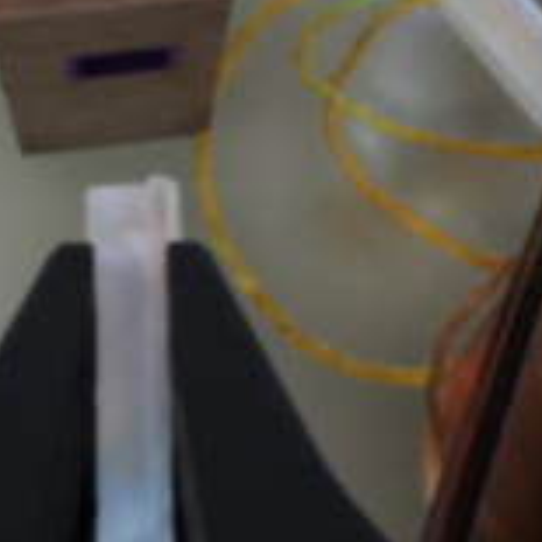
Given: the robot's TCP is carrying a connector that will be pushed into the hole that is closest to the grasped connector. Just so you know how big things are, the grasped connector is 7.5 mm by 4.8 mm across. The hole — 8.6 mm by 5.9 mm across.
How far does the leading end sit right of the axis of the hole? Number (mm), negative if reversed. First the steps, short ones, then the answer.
Leading end at (131, 180), hole at (123, 63)
Gap along the axis ≈ 10.5 mm
Pushed straight in, it lands at (118, 64)
Its miss has a component of 4.7 px left
Scale that way ≈ 10.72 px/mm
Offset = 4.7 / 10.72 = 0.4 mm
Answer: -0.4

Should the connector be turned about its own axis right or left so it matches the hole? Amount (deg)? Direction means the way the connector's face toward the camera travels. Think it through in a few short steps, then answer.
Across its leading end, its midline runs from (91, 183) to (172, 177)
Matched to the hole, that would run from (89, 181) to (173, 180)
So it's rolled about 18° left
Answer: 18° right

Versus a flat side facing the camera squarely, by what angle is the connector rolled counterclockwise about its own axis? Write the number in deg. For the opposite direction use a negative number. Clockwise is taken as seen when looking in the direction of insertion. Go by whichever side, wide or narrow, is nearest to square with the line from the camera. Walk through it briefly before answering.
Across its leading end, its midline runs from (91, 183) to (172, 177)
Square to the camera, that would run from (89, 181) to (173, 180)
So it's rolled about 18° counterclockwise
Answer: 18

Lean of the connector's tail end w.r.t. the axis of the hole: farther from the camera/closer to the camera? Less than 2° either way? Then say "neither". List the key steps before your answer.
If it were straight, the connector would be seen about 77° from end-on
It's seen about 81° from end-on
Its tail end leans 81 - 77 = 4° farther from the camera, so its leading end points closer to the camera
Answer: Farther

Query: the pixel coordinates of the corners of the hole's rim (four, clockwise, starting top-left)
(76, 58), (169, 47), (168, 68), (78, 78)

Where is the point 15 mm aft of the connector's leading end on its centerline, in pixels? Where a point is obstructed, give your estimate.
(134, 373)

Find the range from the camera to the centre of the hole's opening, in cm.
12.0 cm

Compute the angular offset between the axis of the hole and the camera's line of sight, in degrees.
72
